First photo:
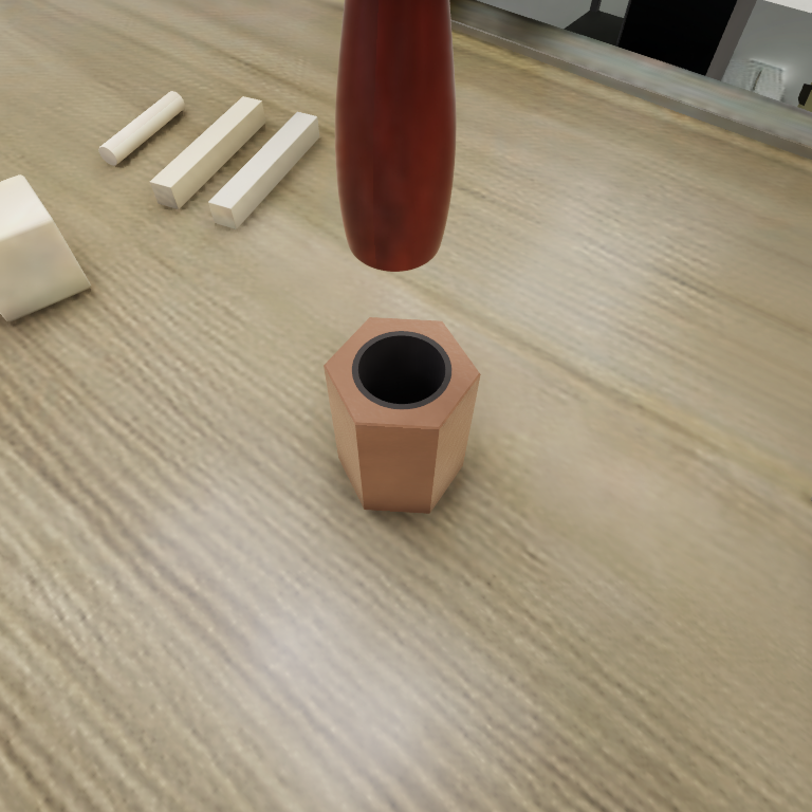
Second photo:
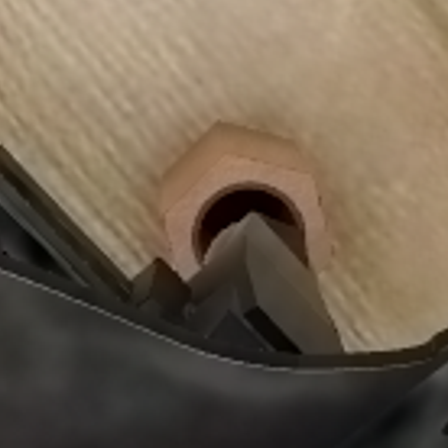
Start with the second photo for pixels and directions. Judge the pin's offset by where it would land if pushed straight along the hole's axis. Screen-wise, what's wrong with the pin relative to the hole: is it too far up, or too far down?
It's too far up on the screen.
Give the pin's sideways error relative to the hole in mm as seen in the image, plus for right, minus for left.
-1 mm
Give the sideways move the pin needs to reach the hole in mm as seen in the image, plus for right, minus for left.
+1 mm
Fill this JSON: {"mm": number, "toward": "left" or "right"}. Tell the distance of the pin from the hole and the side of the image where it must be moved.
{"mm": 1, "toward": "right"}
